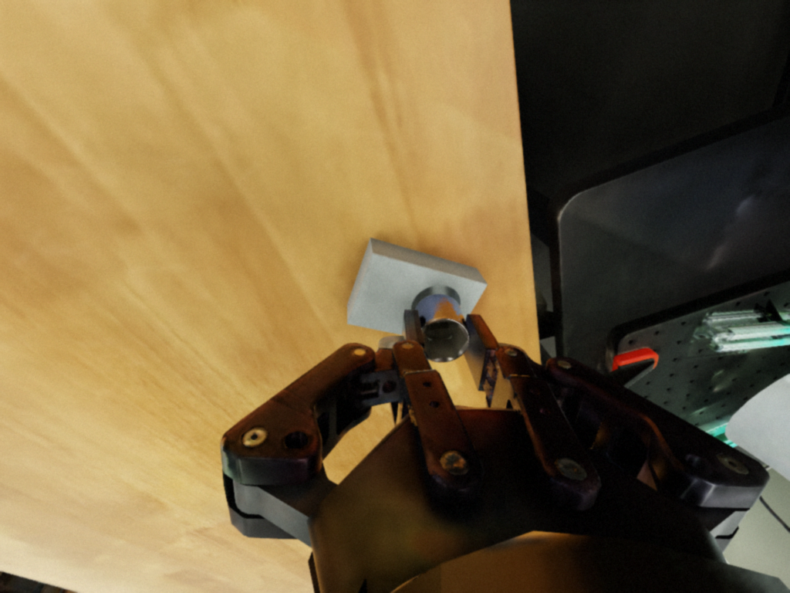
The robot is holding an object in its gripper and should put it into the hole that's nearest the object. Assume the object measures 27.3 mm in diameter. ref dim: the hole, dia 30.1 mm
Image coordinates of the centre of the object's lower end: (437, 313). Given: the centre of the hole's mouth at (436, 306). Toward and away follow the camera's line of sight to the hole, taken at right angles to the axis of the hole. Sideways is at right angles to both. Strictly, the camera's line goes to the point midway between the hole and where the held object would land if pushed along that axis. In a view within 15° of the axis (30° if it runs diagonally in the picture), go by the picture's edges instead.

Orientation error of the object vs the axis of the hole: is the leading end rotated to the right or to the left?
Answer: right

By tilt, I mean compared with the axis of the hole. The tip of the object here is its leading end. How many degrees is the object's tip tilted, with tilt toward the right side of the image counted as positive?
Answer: 5°

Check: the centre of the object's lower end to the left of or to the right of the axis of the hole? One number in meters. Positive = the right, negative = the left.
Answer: -0.0008

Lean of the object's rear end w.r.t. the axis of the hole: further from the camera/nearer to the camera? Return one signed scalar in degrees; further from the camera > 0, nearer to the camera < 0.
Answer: -10

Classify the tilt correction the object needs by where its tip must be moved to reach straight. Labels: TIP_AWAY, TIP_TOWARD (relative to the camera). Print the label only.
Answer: TIP_TOWARD

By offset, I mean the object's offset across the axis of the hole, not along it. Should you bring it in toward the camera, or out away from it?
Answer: Out away from it
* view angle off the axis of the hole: 39°
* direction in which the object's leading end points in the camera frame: [0.01, -0.46, 0.89]
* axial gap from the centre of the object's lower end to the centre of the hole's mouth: 0.0085 m
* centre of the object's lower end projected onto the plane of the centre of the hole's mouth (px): (433, 305)
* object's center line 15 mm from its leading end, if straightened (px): (443, 330)
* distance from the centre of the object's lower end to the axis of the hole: 0.0019 m
